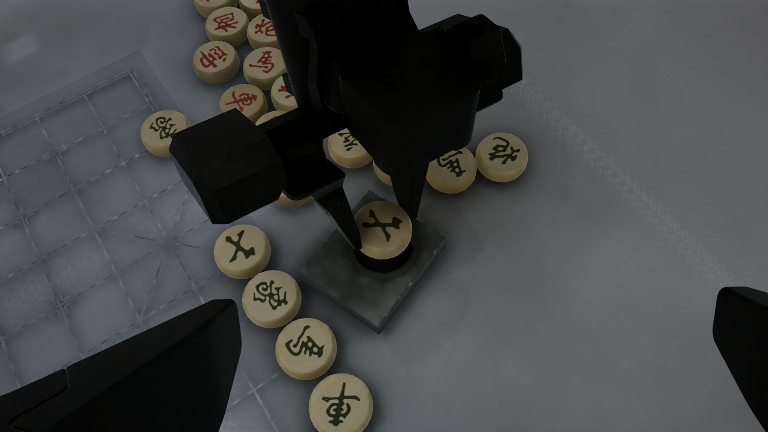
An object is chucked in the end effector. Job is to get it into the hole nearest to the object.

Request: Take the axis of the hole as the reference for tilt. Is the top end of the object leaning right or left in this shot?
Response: Right.
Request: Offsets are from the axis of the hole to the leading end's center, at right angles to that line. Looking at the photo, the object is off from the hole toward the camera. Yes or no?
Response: Yes
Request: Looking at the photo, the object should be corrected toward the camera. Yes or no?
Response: No
